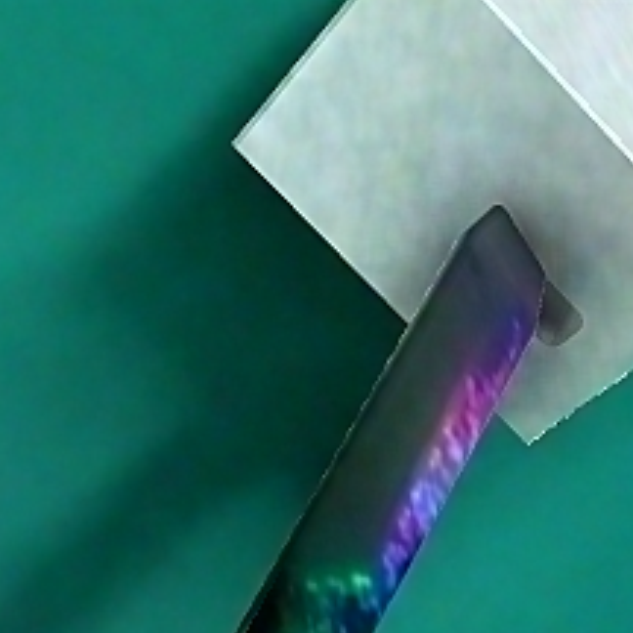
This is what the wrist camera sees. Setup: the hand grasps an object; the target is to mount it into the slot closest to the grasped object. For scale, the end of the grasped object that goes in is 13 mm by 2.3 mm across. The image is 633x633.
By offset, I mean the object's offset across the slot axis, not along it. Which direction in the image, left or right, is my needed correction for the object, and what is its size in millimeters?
Right, 2.6 mm
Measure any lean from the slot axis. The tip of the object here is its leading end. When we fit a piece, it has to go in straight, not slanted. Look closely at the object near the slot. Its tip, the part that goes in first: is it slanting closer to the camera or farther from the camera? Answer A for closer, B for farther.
A
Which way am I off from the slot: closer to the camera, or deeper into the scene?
Closer to the camera.
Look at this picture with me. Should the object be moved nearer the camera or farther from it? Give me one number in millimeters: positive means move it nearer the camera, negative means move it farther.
-4.3 mm
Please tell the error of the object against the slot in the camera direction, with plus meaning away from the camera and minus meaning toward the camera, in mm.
-4.3 mm
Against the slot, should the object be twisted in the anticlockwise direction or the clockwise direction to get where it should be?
anticlockwise
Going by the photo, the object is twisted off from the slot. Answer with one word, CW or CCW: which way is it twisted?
CW
